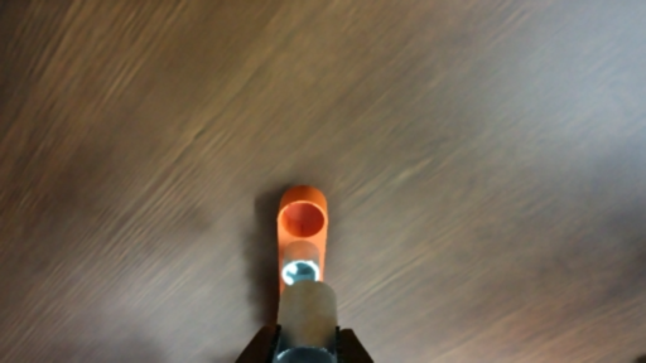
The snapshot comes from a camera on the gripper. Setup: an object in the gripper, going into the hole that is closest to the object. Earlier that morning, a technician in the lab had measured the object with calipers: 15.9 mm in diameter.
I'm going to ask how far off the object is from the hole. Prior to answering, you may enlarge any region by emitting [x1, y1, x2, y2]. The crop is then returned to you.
[200, 103, 460, 363]
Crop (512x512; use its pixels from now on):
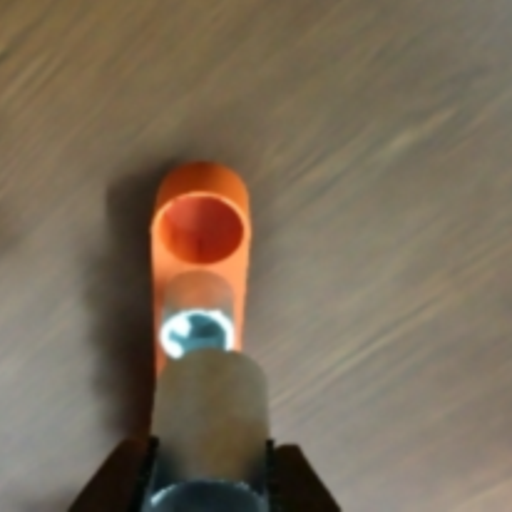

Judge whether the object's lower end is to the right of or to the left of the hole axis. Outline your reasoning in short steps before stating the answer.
Leading end at [212, 384], hole at [200, 231]
Gap along the axis ≈ 39.8 mm
Pushed straight in, it lands at [217, 221]
Its miss has a component of 16.1 px to the right
Scale that way ≈ 5.32 px/mm
Offset = 16.1 / 5.32 = 3.0 mm
Final answer: right
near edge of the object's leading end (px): [214, 344]
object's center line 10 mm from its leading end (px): [210, 444]
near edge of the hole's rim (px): [202, 195]
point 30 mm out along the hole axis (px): [193, 346]
